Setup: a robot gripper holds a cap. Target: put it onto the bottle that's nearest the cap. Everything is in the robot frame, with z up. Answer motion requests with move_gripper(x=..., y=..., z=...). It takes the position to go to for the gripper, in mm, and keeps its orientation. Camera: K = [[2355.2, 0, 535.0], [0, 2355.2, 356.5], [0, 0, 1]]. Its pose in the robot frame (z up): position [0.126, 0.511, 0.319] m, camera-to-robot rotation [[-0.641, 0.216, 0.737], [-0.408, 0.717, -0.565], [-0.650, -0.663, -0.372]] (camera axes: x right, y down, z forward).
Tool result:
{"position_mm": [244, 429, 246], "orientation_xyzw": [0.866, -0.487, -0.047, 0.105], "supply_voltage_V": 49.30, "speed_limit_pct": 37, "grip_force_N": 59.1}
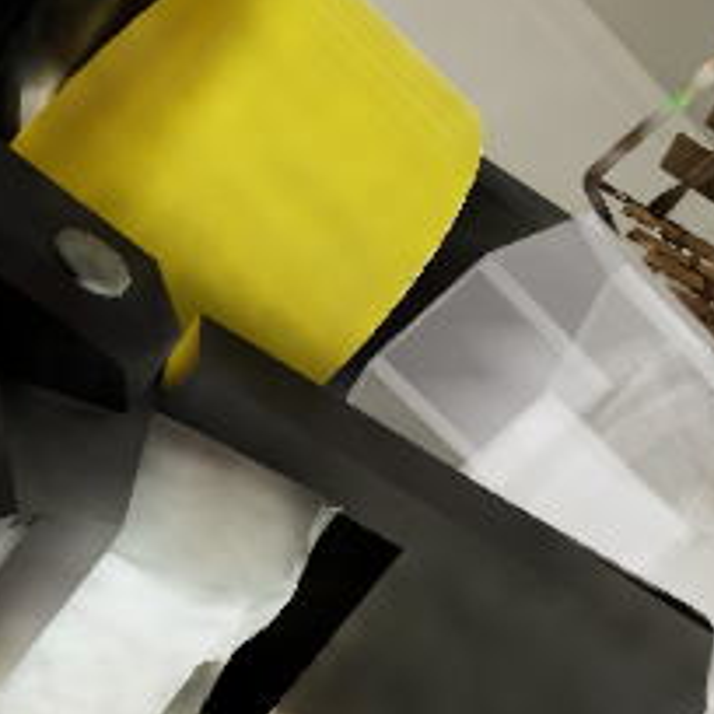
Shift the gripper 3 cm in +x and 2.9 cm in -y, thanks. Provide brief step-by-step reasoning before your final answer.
Now at [244, 429, 246]
Move by [30, -29, 0]
x: 244 + 30 = 274
y: 429 - 29 = 400
z: 246 + 0 = 246
=> move_gripper(x=274, y=400, z=246)

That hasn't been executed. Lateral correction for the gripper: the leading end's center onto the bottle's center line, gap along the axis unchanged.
move_gripper(x=240, y=426, z=246)
